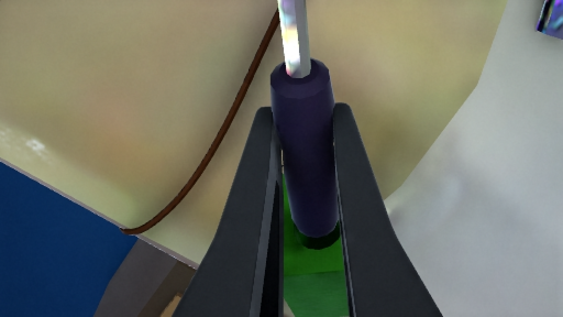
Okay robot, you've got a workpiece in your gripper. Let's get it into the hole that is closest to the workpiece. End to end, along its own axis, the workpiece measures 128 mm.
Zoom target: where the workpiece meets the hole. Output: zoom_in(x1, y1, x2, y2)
zoom_in(220, 70, 420, 270)
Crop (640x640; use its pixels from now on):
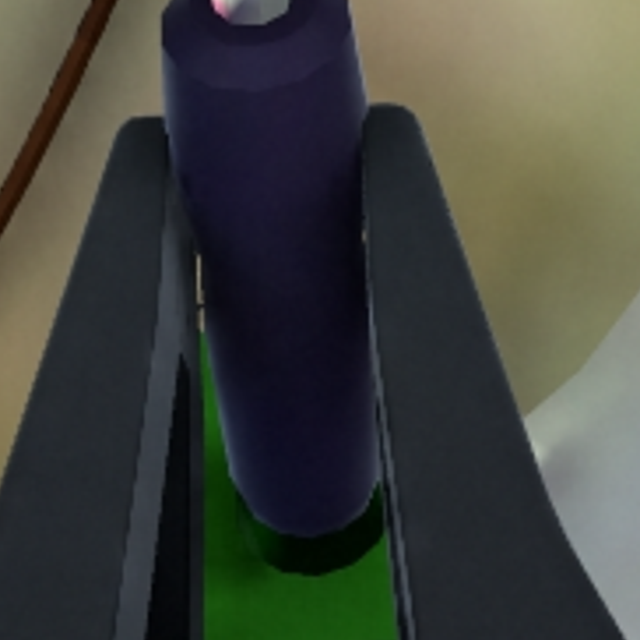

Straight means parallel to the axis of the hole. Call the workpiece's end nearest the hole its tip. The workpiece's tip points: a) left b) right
a

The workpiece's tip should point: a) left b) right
b

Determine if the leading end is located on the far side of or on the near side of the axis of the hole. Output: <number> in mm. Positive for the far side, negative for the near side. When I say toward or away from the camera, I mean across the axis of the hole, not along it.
0

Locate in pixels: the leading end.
(308, 485)

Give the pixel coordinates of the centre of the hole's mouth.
(312, 499)

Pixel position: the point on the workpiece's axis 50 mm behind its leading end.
(260, 61)

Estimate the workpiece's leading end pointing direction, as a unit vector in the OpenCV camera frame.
[0.11, 0.63, 0.77]

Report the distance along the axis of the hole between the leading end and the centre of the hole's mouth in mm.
3 mm

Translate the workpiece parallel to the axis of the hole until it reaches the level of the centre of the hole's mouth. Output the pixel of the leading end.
(313, 501)

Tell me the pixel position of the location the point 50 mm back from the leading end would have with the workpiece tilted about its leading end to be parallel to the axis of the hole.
(191, 124)
